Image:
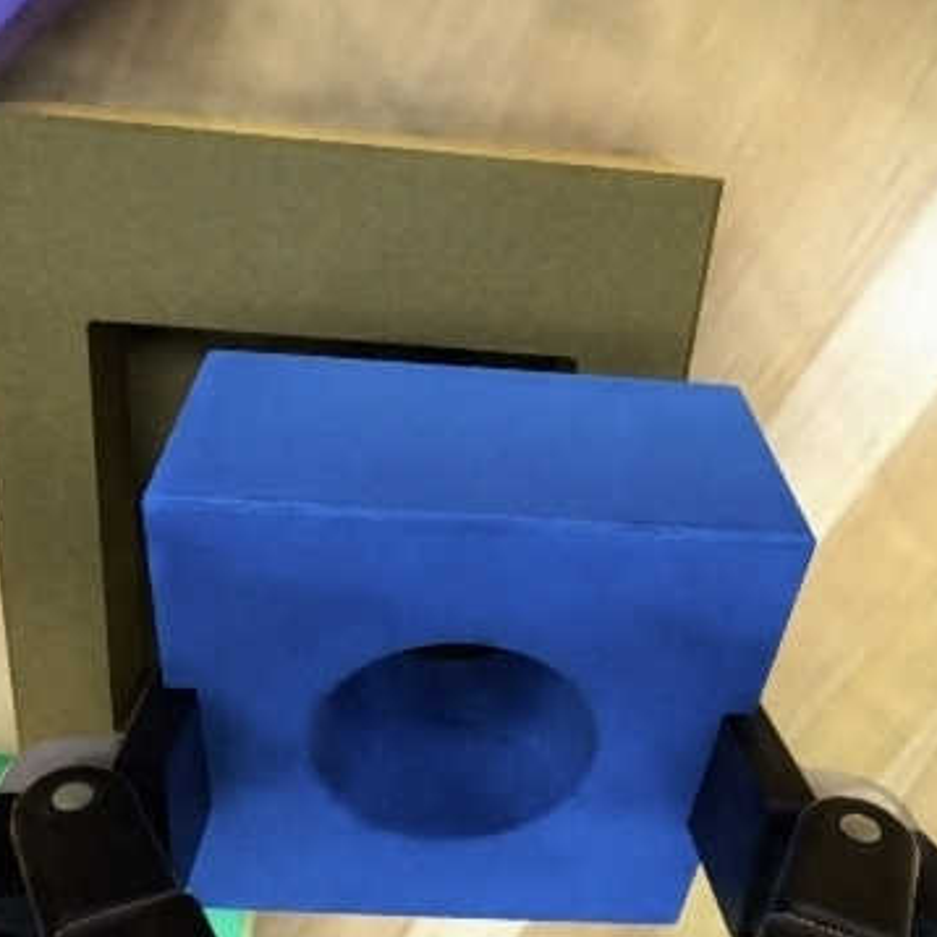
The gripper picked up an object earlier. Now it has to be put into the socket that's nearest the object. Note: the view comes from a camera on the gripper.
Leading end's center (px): [457, 575]
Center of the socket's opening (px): [328, 559]
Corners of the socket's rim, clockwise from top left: [85, 318], [579, 357], [524, 753], [113, 733]
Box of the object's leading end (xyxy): [206, 345, 742, 744]
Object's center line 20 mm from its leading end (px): [458, 661]
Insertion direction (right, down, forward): [-0.04, -0.42, 0.91]
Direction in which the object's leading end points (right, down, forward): [-0.02, -0.60, 0.80]
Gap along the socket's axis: 0.0095 m
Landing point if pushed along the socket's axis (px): [455, 551]
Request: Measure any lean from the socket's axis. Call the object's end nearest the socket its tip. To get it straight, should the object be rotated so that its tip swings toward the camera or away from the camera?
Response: Away from the camera
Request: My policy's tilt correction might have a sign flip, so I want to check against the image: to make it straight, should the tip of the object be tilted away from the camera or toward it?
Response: The tip should be tilted away from the camera.
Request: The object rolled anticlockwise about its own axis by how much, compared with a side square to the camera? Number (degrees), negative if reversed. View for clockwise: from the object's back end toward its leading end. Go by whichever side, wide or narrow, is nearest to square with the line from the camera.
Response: -6
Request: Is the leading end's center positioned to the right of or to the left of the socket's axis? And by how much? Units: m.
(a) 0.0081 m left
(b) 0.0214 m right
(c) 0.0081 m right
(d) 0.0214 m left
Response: b
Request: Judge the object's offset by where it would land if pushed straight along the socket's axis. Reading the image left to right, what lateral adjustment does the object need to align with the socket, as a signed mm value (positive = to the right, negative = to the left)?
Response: -21.4 mm
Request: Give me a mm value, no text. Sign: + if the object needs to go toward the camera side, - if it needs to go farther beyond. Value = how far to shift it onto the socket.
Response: -2.9
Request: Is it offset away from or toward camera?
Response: Toward
